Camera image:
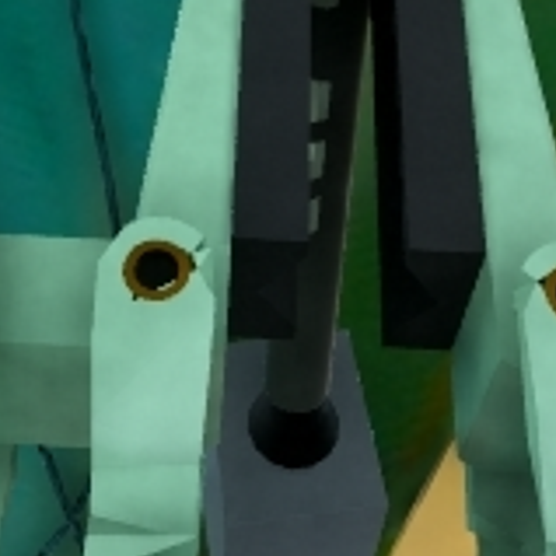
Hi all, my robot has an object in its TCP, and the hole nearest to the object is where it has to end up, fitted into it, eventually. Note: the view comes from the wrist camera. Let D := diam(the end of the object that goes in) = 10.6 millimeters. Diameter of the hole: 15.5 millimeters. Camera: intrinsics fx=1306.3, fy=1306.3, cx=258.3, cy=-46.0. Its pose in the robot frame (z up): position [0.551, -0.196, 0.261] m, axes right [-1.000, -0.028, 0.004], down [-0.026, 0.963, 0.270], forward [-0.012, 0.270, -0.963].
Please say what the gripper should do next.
Tilt the object's rear end 16° towards the camera, pivoting on its leading end. Then push it straight in.
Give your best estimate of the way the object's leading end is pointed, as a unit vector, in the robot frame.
[0.03, 0.98, -0.20]
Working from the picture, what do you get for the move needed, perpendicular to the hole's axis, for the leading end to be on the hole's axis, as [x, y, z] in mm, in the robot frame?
[-0.6, -0.7, -1.4]
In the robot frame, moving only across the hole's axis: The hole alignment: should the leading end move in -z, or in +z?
-z
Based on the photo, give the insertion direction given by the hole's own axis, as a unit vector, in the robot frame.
[0.02, 0.88, -0.47]
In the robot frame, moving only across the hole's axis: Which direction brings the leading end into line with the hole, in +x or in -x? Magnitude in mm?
-x, 1 mm
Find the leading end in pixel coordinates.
[295, 391]
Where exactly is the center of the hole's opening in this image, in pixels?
[293, 423]
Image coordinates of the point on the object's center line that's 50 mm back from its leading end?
[319, 130]
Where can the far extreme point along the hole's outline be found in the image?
[299, 381]
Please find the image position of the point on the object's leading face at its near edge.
[292, 416]
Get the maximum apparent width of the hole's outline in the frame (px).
92 px
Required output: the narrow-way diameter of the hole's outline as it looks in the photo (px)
86 px
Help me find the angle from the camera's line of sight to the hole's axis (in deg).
27°
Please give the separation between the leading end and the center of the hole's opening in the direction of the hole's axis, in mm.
14 mm
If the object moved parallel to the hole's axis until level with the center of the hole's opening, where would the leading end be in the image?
[290, 432]
